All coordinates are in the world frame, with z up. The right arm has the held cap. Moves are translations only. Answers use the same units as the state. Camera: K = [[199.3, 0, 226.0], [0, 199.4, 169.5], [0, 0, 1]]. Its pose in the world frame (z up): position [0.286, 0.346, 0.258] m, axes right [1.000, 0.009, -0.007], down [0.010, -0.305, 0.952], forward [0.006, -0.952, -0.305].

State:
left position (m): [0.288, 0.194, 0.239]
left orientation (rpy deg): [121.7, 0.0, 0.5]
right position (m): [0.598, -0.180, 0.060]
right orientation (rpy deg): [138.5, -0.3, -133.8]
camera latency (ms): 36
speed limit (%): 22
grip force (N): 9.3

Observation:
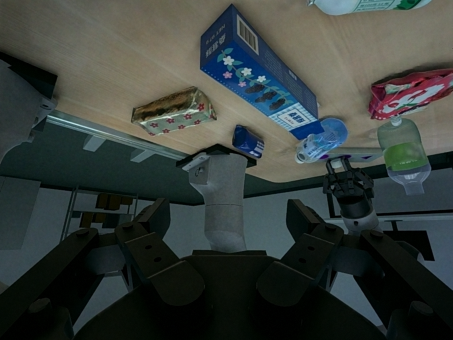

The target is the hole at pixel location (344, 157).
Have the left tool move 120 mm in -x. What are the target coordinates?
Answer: [0.168, 0.194, 0.239]
